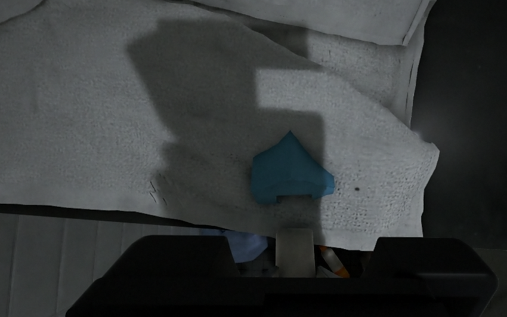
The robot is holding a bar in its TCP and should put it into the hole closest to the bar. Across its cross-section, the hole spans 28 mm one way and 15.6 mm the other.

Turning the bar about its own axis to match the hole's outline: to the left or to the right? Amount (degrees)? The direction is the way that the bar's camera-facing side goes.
left, 9 deg

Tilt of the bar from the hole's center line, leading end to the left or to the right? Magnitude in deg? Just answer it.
left, 1 deg

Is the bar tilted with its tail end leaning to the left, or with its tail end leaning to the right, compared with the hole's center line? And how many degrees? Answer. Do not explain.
right, 1 deg

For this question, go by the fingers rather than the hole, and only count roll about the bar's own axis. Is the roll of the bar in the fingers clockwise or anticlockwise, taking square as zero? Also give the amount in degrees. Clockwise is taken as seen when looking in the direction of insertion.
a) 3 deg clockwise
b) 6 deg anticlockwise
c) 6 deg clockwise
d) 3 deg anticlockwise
c

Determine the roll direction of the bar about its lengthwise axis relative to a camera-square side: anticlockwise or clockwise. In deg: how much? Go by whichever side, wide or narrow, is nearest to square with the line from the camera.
clockwise, 6 deg

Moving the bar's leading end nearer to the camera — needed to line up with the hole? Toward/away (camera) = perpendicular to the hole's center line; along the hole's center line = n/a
yes

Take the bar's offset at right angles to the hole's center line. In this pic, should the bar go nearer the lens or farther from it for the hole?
Nearer

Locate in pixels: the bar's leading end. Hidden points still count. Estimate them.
(293, 230)

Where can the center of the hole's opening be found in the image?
(293, 198)

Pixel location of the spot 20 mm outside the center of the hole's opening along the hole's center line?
(294, 225)

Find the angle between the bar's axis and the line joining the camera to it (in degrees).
73 deg
